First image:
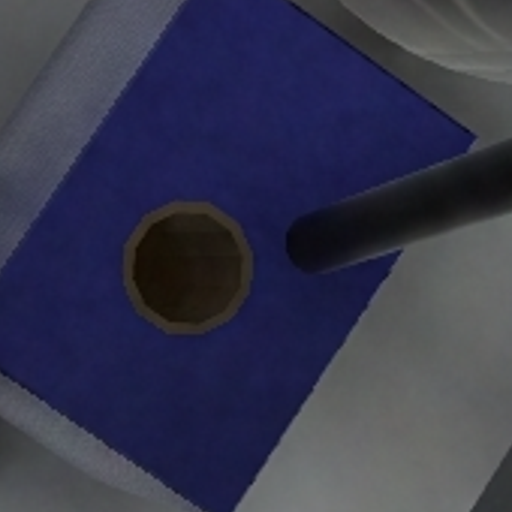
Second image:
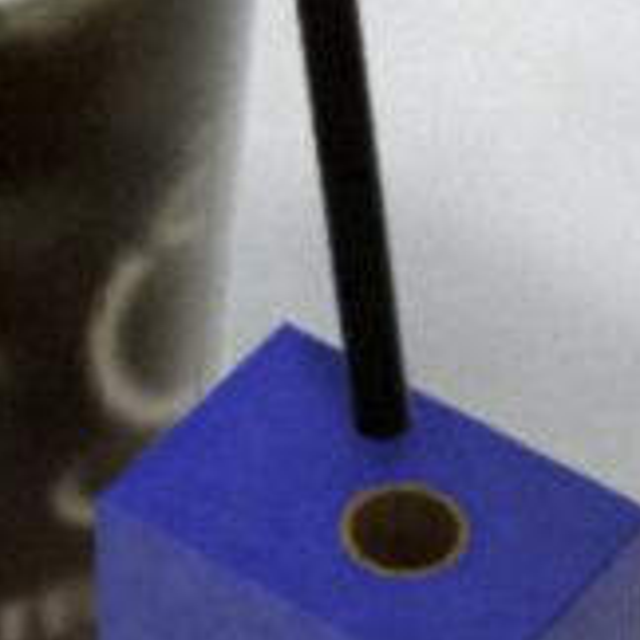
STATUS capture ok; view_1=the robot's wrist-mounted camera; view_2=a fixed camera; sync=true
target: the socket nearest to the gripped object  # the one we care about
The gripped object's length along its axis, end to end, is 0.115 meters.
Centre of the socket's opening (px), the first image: [188, 267]
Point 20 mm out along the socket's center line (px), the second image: [410, 326]
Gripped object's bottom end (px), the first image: [314, 243]

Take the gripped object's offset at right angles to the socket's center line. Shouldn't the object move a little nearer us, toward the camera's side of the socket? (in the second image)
Yes

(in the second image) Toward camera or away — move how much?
8.2 mm toward the camera.

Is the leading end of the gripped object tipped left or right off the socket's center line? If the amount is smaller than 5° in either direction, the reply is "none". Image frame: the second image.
Right

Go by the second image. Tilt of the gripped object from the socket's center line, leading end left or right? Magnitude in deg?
7° right
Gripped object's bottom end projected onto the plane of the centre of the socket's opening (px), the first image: [305, 243]
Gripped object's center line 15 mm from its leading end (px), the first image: [397, 215]
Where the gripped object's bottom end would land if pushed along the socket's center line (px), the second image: [382, 444]

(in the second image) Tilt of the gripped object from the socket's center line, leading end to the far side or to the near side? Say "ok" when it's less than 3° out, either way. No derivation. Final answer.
Near side
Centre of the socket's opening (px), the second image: [404, 530]
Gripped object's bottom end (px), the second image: [383, 421]
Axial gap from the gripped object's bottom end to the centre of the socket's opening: 2.4 mm
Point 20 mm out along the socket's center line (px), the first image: [260, 269]

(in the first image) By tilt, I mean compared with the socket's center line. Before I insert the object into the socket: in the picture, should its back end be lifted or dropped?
Dropped

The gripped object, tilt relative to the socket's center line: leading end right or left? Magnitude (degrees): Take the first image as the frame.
5° left

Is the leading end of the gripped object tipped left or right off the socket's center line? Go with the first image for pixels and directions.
Left

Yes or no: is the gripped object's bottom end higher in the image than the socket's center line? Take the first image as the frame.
Yes
